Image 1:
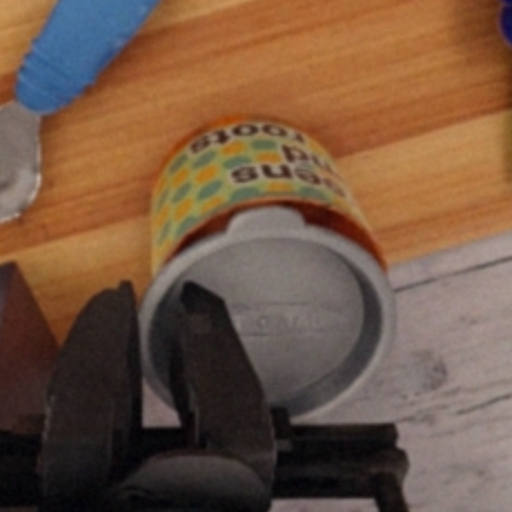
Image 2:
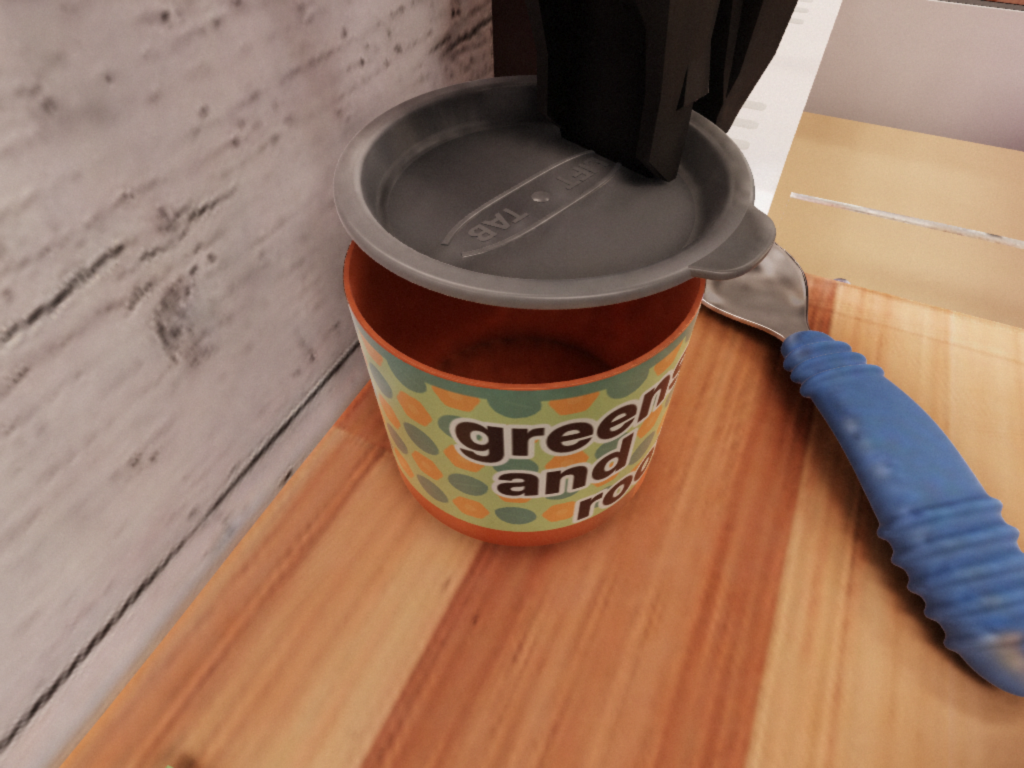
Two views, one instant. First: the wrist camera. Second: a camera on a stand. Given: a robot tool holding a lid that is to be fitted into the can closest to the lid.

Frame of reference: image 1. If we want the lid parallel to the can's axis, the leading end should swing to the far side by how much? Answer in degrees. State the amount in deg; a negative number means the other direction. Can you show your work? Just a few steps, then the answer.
If it were straight, the lid would be seen about 41° from end-on
It's seen about 40° from end-on
Its back end leans 41 - 40 = 1° to the near side, so its leading end points to the far side
Answer: -1

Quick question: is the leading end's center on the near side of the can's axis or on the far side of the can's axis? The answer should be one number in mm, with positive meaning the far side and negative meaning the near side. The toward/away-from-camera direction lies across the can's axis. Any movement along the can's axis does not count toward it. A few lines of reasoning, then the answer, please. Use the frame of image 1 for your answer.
Image 1: leading end at (263, 320), can at (272, 299)
Image 2: leading end at (540, 199), can at (523, 252)
Let g be the gap along the axis, d the offset away from image 1's camera, and s the offset to the right in image 1
s ≈ -3.5 mm
In image 1 it looks 4.6 mm out along the axis: 0.63 g + 0.77 d + 0.01 s = 4.6
In image 2 it looks 2.8 mm across the axis (right is positive): -0.88 d - 0.48 s = 2.8
Solving: g = 8.9 mm, d = -1.3 mm
Answer: -1.3

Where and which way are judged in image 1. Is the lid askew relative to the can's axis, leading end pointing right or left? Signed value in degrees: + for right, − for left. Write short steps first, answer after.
Leading end at (263, 320)
10 mm back along its center line: (269, 347)
If it were straight, that would be at (269, 347)
The difference has a component of 0.3 px left
At about 4.13 px/mm, that's 0.3 / 4.13 = 0.1 mm
Its back end leans asin(0.1 / 10) = 1° that way, so its leading end points right
Answer: 1

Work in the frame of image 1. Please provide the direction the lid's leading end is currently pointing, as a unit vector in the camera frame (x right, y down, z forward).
[-0.08, -0.45, 0.89]

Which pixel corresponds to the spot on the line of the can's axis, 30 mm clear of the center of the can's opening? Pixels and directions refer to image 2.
(524, 74)

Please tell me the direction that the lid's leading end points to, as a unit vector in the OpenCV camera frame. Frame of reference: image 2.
[0.00, 0.65, 0.76]

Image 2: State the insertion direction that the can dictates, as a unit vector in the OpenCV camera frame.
[0.01, 0.65, 0.76]

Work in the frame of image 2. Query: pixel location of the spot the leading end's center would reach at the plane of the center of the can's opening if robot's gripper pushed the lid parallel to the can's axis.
(539, 243)

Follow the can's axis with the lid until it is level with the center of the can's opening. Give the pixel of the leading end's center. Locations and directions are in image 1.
(258, 298)
